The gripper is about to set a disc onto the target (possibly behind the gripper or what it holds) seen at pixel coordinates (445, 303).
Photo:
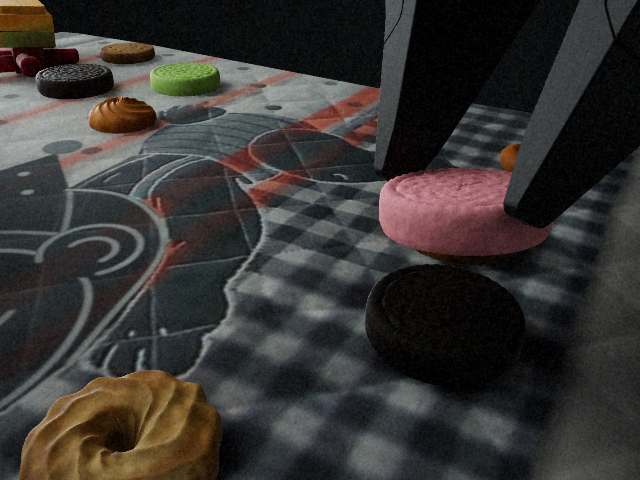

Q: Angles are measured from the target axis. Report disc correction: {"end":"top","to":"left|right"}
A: {"end":"top","to":"right"}

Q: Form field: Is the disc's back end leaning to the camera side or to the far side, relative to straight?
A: The back end leans 9.5° to the far side.

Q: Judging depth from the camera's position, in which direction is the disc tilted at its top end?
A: Away from the camera's position

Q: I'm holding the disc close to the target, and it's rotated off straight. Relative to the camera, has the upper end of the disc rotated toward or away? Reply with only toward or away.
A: away

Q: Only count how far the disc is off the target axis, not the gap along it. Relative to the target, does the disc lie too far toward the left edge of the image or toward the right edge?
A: It lies too far toward the right edge.

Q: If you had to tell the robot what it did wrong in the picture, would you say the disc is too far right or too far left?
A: I'd say it's too far right.

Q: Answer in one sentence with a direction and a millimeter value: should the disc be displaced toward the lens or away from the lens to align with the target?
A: It should be displaced 2.9 mm away from the lens.
